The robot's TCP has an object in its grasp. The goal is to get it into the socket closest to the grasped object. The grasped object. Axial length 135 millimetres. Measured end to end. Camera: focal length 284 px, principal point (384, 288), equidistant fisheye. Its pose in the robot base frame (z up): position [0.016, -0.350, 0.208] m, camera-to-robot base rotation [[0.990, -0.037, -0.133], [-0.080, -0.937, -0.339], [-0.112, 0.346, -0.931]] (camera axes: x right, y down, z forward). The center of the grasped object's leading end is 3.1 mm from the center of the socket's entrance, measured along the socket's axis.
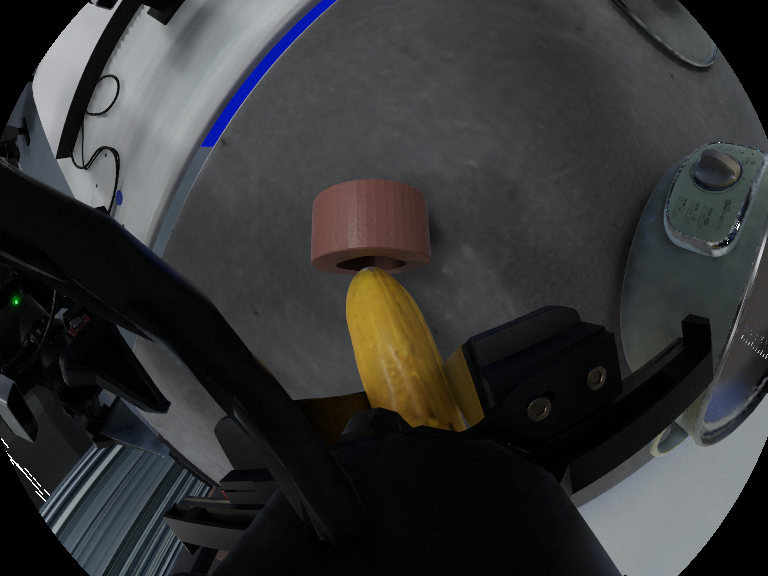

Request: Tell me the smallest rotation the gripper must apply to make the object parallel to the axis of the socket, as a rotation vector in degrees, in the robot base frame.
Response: [5, -9, -18]
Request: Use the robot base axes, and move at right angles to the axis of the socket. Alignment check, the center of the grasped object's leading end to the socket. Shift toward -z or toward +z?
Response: -z
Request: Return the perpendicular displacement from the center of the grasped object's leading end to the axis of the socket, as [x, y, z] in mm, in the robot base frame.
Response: [2.7, -2.3, -4.4]
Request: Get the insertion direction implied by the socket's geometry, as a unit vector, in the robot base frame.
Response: [-0.01, 0.88, -0.47]
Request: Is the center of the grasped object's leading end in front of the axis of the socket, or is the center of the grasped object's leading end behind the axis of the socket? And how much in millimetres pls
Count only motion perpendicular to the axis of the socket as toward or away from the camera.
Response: Unclear from this view: somewhere between 9.0 mm in front and 1.0 mm behind. A closer look or another angle would help.
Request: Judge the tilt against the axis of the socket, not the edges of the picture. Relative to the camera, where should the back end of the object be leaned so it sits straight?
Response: Away from the camera
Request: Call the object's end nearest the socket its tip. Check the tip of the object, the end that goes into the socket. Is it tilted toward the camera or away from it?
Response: Away from it
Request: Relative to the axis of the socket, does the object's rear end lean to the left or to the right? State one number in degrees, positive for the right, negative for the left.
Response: 19
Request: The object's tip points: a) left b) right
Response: a
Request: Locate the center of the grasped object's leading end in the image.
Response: (363, 269)
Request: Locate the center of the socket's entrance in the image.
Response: (371, 264)
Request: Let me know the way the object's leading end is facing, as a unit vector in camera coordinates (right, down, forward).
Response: [-0.36, -0.90, 0.25]
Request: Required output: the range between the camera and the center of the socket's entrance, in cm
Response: 14.3 cm
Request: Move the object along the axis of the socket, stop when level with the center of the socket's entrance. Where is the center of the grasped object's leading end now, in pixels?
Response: (363, 262)
